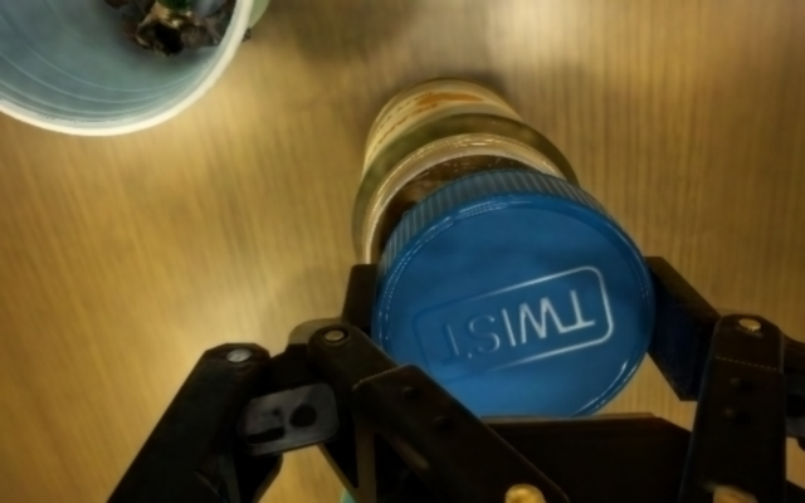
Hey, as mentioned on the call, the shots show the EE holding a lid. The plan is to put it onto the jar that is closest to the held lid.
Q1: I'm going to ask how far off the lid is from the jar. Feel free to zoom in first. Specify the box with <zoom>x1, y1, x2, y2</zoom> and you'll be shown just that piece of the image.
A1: <zoom>210, 13, 700, 503</zoom>
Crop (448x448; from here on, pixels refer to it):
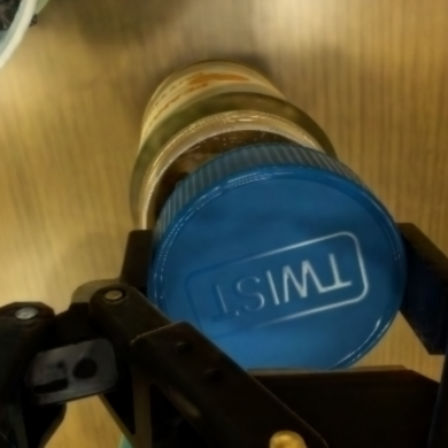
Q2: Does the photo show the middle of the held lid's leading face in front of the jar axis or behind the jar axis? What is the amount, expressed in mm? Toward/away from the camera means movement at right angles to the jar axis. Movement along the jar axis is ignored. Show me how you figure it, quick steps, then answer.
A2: Leading end at (267, 256), jar at (243, 225)
Gap along the axis ≈ 5.6 mm
Pushed straight on, it lands at (264, 249)
Its miss has a component of 28.5 px away from the viewer
Scale that way ≈ 2.85 px/mm
Offset = 28.5 / 2.85 = 10.0 mm
So: behind, 10.0 mm
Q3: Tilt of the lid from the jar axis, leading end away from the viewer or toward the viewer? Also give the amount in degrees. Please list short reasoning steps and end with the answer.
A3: Leading end at (267, 256)
10 mm back along its center line: (272, 272)
If it were straight, that would be at (272, 272)
The difference has a component of 0.2 px toward the viewer
At about 2.99 px/mm, that's 0.2 / 2.99 = 0.1 mm
Its tail end leans asin(0.1 / 10) = 1° that way, so its leading end points away from the viewer
So: away, 1°
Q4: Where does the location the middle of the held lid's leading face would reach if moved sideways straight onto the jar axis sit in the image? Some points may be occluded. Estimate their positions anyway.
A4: (245, 233)
